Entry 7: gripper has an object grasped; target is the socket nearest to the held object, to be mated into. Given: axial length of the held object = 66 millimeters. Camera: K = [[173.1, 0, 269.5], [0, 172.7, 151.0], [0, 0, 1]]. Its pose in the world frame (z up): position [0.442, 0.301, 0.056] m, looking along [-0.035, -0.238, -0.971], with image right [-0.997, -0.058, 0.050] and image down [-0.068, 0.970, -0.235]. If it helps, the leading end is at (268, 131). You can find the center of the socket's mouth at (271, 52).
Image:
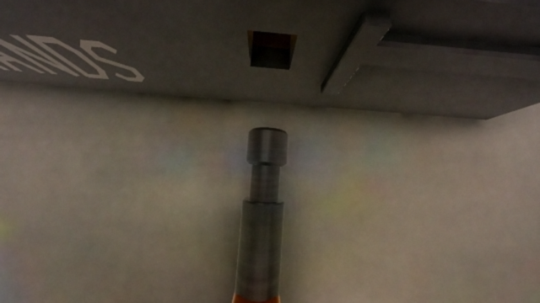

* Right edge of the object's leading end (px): (288, 133)
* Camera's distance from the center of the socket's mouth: 4.2 cm
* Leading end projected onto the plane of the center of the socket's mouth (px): (273, 58)

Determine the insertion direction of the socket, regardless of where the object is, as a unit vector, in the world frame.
[0.00, -1.00, 0.01]

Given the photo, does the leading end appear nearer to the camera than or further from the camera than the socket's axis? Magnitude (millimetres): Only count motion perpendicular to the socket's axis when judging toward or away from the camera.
Further, 2 mm

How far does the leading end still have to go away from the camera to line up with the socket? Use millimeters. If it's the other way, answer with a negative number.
-2

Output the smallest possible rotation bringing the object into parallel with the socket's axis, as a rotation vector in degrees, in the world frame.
[7, 0, 0]

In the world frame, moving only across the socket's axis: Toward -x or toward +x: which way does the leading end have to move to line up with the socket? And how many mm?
+x, 1 mm

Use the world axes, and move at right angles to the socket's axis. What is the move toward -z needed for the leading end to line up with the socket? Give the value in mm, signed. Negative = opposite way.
-1

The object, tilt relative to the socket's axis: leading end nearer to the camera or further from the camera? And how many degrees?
Nearer, 7°

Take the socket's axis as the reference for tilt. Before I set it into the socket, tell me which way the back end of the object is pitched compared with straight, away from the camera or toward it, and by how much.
Away from the camera by 7°
